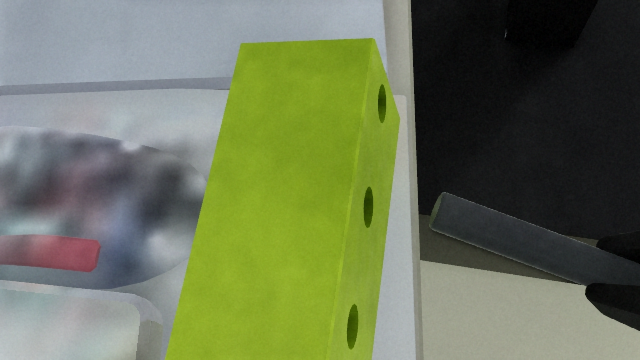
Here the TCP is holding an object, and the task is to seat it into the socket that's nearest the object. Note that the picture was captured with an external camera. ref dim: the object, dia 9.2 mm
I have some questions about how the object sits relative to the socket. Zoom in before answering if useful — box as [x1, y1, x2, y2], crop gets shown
[320, 70, 580, 330]
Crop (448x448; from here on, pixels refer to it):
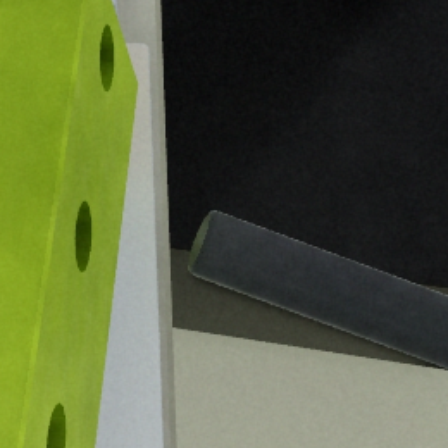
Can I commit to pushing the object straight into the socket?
No. Swing the object's tail end 18° up in the image and 18° toward the camera, pivoting on its leading end. Then guide it straight in.
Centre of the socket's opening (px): [83, 236]
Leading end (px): [198, 240]
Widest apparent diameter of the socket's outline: 72 px
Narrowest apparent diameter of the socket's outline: 17 px
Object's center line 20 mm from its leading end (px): [341, 292]
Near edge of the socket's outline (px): [74, 236]
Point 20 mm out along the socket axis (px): [232, 242]
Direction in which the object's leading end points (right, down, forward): [-0.94, -0.34, 0.01]
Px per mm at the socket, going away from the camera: 1.7
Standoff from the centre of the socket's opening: 16 mm
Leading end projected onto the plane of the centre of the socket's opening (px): [83, 236]
